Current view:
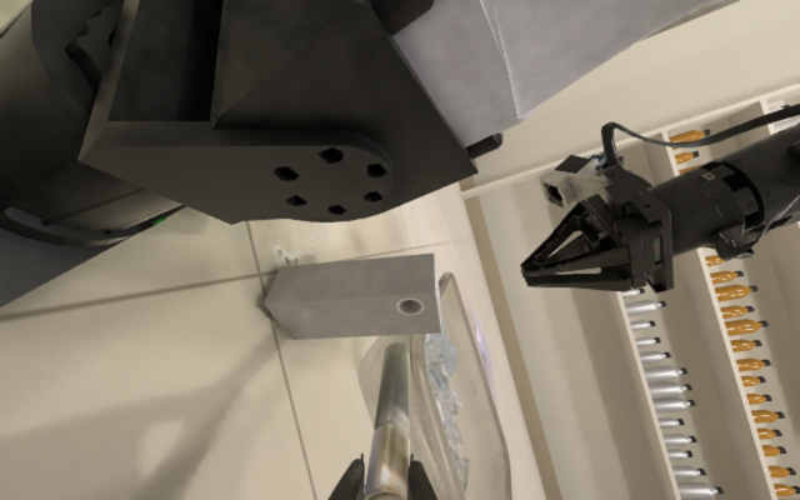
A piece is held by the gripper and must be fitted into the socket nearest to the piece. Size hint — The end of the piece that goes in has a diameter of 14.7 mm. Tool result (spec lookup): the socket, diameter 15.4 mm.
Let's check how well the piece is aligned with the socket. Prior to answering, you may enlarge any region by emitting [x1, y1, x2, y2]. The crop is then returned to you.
[300, 200, 510, 410]
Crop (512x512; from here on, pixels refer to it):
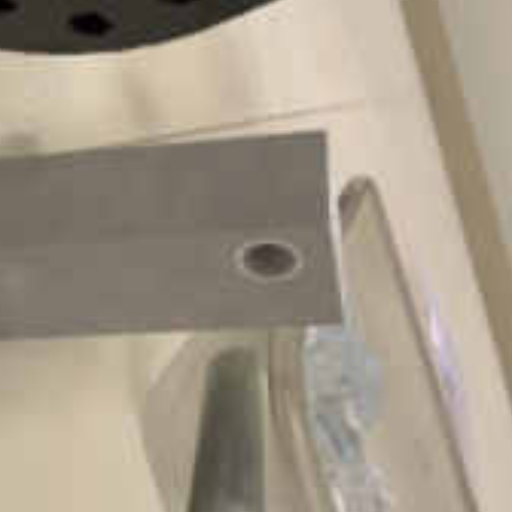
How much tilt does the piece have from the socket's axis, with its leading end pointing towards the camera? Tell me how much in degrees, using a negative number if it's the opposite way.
-26
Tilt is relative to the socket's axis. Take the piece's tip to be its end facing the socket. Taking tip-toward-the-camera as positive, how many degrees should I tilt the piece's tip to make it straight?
26 degrees
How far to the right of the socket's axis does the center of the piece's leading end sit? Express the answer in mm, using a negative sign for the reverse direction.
-6.6
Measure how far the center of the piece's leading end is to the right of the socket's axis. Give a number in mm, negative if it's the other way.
-6.6
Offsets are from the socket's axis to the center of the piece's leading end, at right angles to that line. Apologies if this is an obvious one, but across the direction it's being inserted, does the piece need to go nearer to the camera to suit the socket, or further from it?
further
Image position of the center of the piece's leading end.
(237, 372)
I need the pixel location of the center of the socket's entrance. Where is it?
(269, 260)
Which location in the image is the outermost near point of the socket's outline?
(270, 243)
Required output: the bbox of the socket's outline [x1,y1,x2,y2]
[241, 243, 297, 277]
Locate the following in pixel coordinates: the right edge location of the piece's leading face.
(268, 373)
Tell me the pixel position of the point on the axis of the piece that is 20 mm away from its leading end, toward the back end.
(232, 430)
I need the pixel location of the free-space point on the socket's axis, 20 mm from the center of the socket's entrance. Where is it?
(266, 325)
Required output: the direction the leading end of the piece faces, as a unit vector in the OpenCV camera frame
[0.04, -0.30, 0.95]
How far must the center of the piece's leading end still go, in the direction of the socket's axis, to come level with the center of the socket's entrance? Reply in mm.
35.5 mm
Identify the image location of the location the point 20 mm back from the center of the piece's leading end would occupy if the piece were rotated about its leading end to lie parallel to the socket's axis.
(231, 458)
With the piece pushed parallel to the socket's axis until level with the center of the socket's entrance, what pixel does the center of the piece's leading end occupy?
(245, 249)
